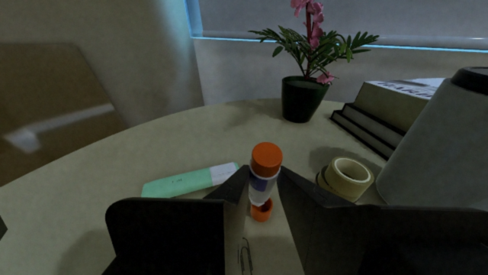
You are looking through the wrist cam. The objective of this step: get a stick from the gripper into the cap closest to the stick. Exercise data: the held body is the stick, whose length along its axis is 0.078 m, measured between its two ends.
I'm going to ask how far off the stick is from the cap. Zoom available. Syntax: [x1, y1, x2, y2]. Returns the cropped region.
[190, 130, 290, 230]
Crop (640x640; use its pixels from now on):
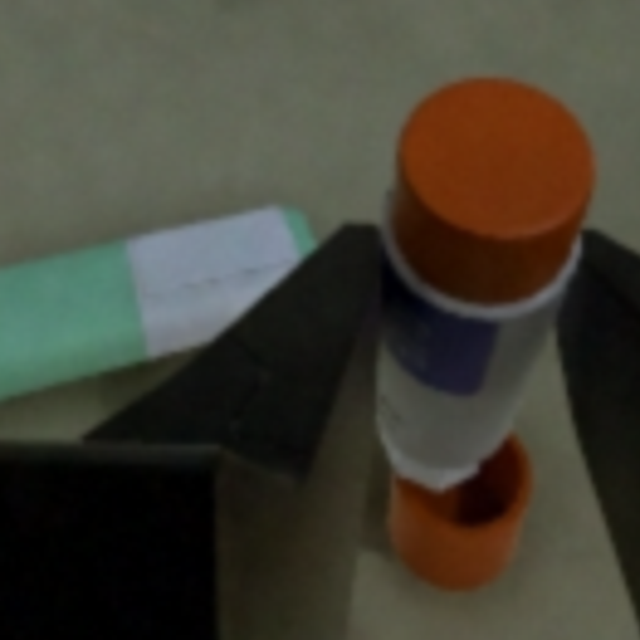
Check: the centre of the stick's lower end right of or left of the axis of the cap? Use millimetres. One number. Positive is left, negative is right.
5.2
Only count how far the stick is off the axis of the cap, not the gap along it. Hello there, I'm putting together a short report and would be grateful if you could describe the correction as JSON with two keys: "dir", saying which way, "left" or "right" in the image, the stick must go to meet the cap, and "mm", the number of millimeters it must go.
{"dir": "right", "mm": 5.2}
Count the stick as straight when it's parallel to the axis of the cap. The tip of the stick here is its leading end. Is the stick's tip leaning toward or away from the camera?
It's leaning away from the camera.
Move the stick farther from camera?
No
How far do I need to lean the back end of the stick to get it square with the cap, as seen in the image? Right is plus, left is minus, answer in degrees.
-2°
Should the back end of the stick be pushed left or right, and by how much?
Left, 2°
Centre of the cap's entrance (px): (462, 467)
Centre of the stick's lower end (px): (434, 433)
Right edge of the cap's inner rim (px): (522, 482)
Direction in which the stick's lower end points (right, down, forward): [0.00, 0.65, 0.76]
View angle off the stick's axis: 19 degrees
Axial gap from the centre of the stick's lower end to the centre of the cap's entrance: 3.9 mm
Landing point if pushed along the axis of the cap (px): (432, 447)
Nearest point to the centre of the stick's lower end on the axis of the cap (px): (465, 454)
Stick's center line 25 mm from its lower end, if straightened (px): (448, 334)
